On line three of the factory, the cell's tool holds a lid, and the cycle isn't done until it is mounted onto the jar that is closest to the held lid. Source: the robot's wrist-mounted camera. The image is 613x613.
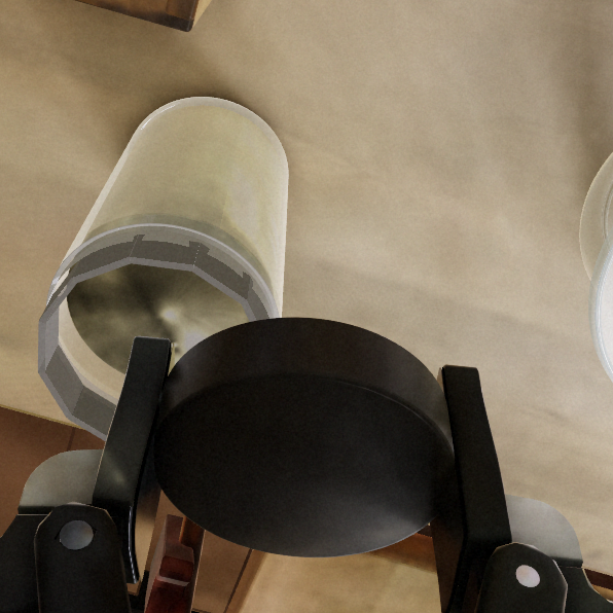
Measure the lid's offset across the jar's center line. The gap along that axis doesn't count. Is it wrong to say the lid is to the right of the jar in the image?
No
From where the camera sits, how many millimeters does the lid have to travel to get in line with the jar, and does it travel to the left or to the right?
29.8 mm, to the left
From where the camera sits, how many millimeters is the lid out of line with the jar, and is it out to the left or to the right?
29.8 mm, to the right
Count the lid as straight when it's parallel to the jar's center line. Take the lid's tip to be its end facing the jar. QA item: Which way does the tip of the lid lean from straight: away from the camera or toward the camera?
The tip leans 12° toward the camera.
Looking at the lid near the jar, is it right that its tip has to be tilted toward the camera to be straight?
No
